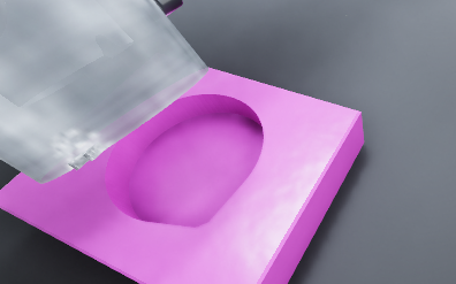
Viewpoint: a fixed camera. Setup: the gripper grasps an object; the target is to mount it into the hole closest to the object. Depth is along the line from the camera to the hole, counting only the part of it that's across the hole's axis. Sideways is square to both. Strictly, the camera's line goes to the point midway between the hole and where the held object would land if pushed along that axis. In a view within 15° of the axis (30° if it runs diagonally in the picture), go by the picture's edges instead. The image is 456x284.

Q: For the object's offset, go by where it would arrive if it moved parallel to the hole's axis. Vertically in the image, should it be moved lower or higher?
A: Higher
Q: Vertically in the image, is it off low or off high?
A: Low
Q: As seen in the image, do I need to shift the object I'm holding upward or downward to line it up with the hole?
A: upward
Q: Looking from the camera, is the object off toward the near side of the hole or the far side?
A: Far side
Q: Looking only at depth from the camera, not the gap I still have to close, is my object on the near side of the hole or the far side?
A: It's on the far side.
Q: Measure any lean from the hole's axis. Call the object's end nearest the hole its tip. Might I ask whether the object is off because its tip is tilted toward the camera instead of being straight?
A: Yes
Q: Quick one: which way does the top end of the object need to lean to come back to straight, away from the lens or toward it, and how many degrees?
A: Toward the lens, 28°
